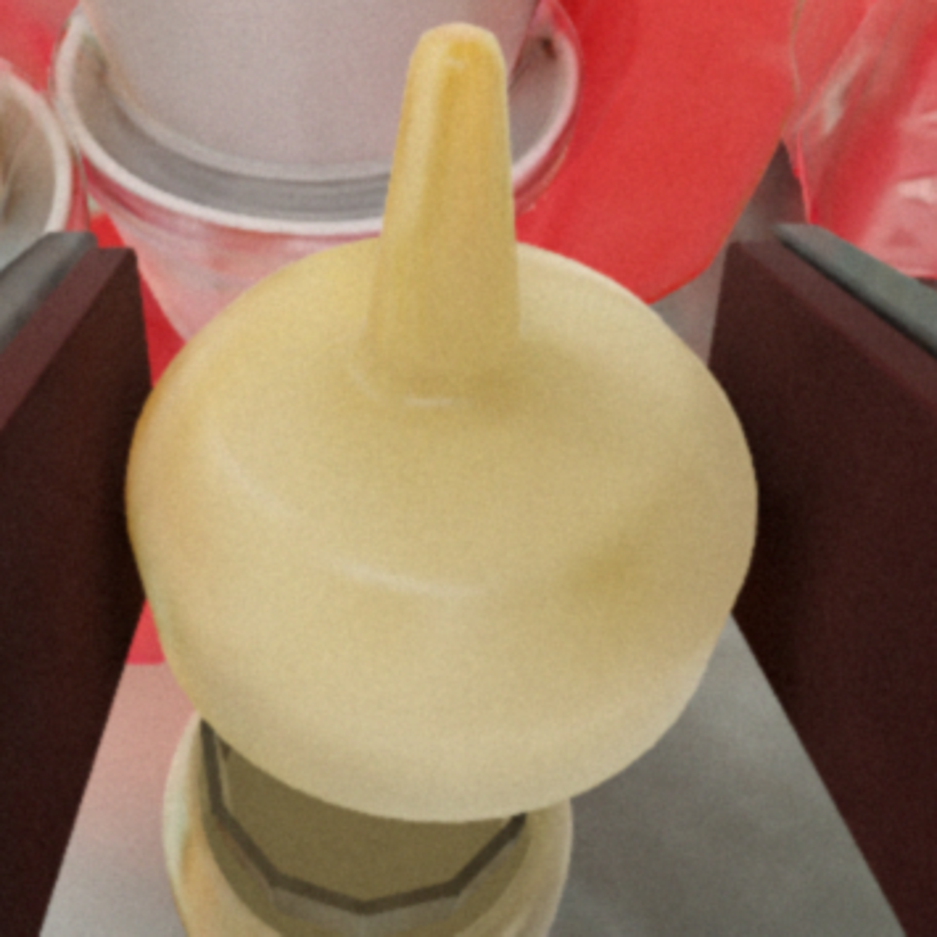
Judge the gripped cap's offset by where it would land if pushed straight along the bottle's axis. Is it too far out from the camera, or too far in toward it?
Too far out from the camera, 0.9 mm.
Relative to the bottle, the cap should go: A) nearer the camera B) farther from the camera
A
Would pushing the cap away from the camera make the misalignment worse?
Yes
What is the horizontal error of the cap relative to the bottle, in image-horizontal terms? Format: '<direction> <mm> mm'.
right 4.2 mm
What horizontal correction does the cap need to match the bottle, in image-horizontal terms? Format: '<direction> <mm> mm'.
left 4.2 mm
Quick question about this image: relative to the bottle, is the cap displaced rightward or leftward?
It's displaced rightward.
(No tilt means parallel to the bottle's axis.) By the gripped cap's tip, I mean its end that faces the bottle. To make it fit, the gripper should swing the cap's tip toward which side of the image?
Left
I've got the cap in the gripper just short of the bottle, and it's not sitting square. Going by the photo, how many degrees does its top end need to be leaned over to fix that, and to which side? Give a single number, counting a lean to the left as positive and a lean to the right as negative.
-2°
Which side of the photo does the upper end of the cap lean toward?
The left.
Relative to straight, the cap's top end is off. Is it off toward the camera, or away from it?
away
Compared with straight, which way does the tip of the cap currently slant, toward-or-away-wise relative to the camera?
Toward the camera
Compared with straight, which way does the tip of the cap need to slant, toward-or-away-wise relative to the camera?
Away from the camera
